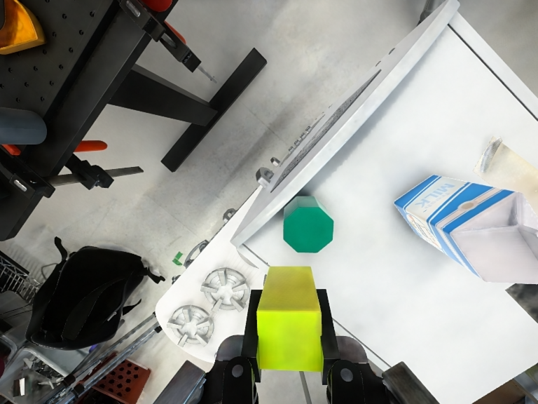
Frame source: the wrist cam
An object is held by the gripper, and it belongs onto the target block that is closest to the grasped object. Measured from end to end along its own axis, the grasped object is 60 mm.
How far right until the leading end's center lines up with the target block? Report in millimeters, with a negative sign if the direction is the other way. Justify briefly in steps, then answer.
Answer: Leading end at [290, 285], target block at [308, 231]
Gap along the axis ≈ 19.2 mm
Pushed straight on, it lands at [290, 271]
Its miss has a component of 22.2 px left
Scale that way ≈ 1.3 px/mm
Offset = 22.2 / 1.3 = 17.1 mm
=> 17.1
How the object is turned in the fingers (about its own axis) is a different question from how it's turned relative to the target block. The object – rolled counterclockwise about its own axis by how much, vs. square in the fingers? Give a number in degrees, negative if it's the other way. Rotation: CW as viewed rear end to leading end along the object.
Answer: -1
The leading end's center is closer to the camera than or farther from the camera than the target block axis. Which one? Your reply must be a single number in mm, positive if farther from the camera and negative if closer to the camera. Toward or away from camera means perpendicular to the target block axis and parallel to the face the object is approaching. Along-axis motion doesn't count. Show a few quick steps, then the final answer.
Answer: Leading end at [290, 285], target block at [308, 231]
Gap along the axis ≈ 19.2 mm
Pushed straight on, it lands at [290, 271]
Its miss has a component of 38.6 px farther from the camera
Scale that way ≈ 1.19 px/mm
Offset = 38.6 / 1.19 = 32.4 mm
=> 32.4
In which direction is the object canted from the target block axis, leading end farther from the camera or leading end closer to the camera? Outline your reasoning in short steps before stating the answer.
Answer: If it were straight, the object would be seen about 33° from end-on
It's seen about 24° from end-on
Its rear end leans 33 - 24 = 9° closer to the camera, so its leading end points farther from the camera
=> farther
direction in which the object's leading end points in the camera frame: [0.10, -0.08, 0.99]
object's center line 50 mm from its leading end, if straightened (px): [291, 342]
